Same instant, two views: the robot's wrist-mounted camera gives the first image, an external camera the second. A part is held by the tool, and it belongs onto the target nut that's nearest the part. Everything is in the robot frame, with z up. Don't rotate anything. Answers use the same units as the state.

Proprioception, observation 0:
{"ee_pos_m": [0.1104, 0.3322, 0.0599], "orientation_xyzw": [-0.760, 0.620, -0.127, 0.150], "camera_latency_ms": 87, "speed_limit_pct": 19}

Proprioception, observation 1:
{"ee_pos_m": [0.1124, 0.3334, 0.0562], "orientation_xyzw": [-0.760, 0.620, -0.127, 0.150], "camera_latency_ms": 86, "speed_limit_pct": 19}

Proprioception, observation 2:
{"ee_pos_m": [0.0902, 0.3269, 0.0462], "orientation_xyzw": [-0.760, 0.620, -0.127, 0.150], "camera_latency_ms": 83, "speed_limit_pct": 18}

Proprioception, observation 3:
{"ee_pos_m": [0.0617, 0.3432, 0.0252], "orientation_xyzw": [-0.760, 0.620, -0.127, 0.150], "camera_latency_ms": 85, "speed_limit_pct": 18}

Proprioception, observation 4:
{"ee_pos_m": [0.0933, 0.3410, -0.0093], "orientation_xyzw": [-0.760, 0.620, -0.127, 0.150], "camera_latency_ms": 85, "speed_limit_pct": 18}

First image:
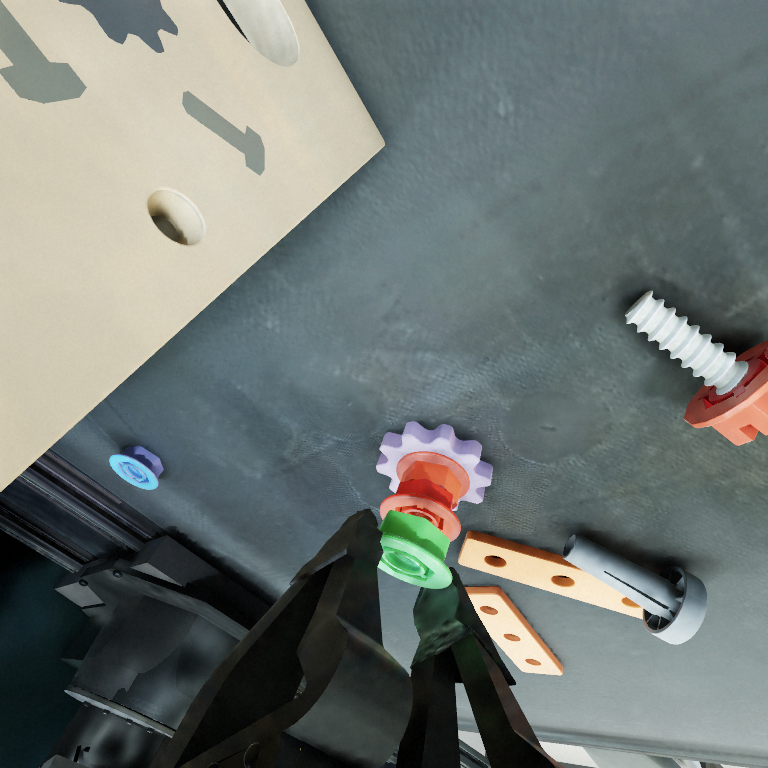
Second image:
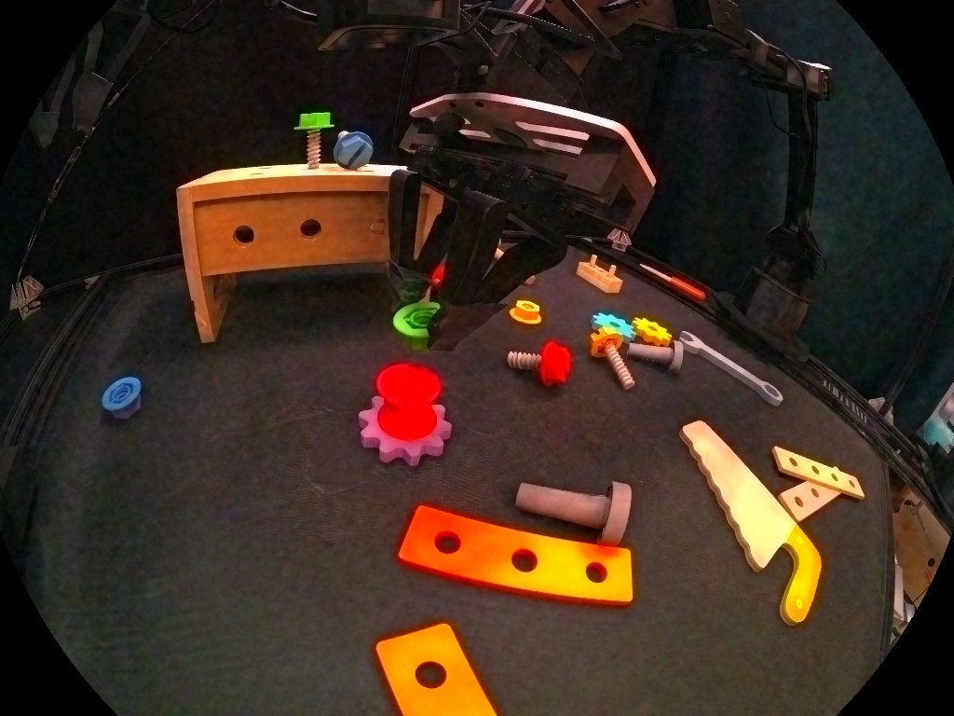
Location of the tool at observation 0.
[0.1104, 0.3322, 0.0599]

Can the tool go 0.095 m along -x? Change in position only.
[-0.0950, 0.0000, 0.0000]

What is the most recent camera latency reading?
85 ms
